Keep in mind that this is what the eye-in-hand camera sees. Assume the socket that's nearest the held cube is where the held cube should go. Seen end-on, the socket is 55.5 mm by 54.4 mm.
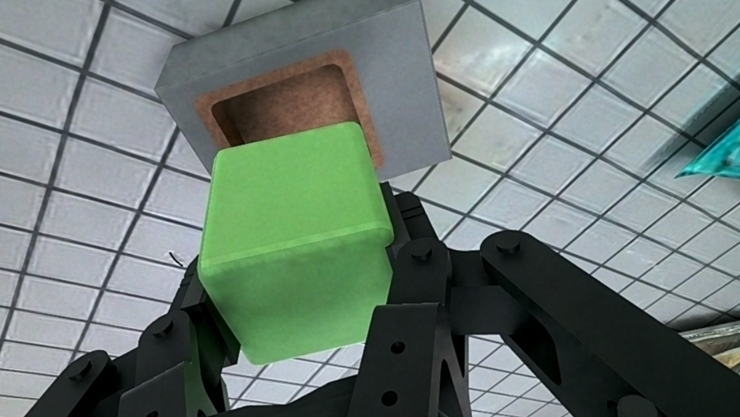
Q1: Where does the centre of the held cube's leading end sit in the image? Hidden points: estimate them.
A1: [302, 184]

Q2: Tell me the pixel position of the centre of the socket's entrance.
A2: [296, 135]

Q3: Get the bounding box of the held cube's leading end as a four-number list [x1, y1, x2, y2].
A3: [215, 117, 374, 241]

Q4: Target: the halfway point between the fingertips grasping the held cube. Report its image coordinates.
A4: [308, 238]

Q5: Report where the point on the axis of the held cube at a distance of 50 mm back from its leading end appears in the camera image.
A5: [313, 305]

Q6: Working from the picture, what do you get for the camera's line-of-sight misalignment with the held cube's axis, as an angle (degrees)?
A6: 41 degrees

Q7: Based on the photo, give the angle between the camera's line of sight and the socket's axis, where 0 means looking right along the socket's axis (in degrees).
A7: 35 degrees

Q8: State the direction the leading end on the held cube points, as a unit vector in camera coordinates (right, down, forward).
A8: [-0.14, -0.57, 0.81]

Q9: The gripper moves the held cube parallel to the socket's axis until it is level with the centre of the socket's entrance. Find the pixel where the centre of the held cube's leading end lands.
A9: [297, 130]

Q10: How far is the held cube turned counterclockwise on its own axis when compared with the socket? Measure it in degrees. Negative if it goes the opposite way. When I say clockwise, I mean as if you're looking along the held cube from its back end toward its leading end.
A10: -7

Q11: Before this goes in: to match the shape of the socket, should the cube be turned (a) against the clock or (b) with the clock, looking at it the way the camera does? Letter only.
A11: a

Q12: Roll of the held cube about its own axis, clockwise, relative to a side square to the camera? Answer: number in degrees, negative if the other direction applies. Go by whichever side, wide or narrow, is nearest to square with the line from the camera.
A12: -9

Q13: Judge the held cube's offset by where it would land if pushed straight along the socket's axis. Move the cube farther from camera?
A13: Yes

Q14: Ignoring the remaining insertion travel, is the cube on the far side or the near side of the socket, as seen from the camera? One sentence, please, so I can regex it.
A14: It is on the near side.

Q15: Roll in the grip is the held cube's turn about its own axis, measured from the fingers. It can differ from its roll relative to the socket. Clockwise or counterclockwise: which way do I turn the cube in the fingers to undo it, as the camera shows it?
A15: counterclockwise

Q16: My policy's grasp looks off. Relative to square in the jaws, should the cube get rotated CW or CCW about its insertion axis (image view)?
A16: CCW
